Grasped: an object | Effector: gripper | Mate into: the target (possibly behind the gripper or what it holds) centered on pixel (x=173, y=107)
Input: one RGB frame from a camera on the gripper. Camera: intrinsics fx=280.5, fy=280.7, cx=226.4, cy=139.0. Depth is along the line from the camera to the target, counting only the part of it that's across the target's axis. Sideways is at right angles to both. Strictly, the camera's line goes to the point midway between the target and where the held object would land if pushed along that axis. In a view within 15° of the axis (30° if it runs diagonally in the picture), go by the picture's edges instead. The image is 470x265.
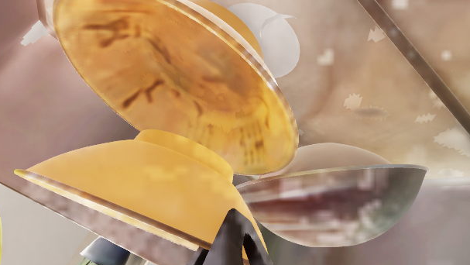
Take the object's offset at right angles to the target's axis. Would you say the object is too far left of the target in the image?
No
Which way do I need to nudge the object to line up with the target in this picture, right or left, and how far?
Left, 29 mm
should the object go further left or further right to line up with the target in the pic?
further left
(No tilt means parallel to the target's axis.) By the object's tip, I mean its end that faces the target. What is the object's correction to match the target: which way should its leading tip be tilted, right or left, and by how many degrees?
Right, 6 degrees
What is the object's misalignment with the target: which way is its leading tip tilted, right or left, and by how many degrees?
Left, 6 degrees
